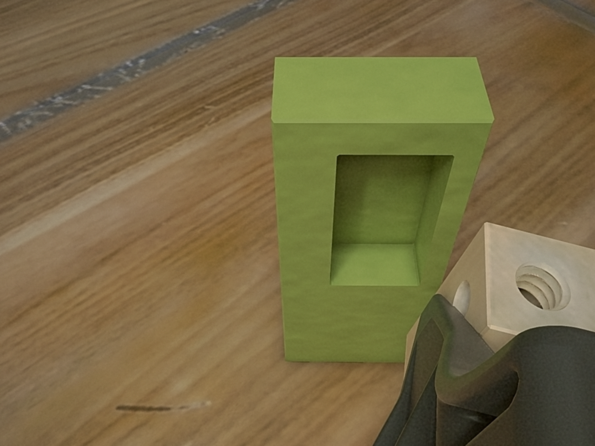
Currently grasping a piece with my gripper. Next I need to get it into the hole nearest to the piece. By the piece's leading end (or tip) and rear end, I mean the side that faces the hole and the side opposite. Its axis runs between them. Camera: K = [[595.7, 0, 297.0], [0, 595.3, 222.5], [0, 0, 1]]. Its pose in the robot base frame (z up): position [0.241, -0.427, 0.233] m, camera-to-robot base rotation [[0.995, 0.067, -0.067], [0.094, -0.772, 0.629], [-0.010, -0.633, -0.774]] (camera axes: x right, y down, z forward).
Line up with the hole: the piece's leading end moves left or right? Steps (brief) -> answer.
Leading end at [489, 297], hole at [383, 229]
Gap along the axis ≈ 22.1 mm
Pushed straight in, it lands at [476, 236]
Its miss has a component of 90.2 px right
Scale that way ≈ 3.34 px/mm
Offset = 90.2 / 3.34 = 27.0 mm
Answer: left
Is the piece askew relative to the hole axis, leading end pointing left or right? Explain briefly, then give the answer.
Leading end at [489, 297]
10 mm back along its center line: [490, 328]
If it were straight, that would be at [496, 328]
The difference has a component of 5.8 px left
At about 3.8 px/mm, that's 5.8 / 3.8 = 1.5 mm
Its rear end leans asin(1.5 / 10) = 9° that way, so its leading end points right
Answer: right
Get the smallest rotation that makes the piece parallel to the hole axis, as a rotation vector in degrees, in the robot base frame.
[0, 0, 9]
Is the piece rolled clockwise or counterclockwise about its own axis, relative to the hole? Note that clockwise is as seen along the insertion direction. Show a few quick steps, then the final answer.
Across its leading end, its midline runs from [440, 285] to [539, 310]
Matched to the hole, that would run from [437, 290] to [543, 305]
So it's rolled about 11° clockwise
Answer: clockwise
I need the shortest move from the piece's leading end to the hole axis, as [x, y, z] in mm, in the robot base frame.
[-28.7, -2.3, 3.4]
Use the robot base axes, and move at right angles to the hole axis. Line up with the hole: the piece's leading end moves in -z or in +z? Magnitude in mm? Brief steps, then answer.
Move right ≈ -27.0 mm, along [0.96, 0.08, 0.25]
Move away from the camera ≈ -10.6 mm, along [0.25, 0.02, -0.97]
z: -27.0 × 0.25 + -10.6 × -0.97 = 3.5 mm
Answer: +z, 3.5 mm
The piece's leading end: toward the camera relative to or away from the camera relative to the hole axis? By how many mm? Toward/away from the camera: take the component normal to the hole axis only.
away, 10.6 mm
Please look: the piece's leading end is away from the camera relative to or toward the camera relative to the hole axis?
away
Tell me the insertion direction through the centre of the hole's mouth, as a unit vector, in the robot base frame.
[-0.08, 1.00, 0.00]
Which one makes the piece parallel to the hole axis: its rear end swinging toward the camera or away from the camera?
away
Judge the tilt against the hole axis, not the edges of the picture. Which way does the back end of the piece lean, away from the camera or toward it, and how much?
Toward the camera, 3 degrees.
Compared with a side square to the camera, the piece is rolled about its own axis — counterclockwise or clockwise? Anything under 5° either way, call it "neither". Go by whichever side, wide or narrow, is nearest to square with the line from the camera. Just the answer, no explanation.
clockwise
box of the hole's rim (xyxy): [329, 154, 454, 285]
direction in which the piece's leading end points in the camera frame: [0.17, -0.76, 0.63]
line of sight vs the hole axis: 52°
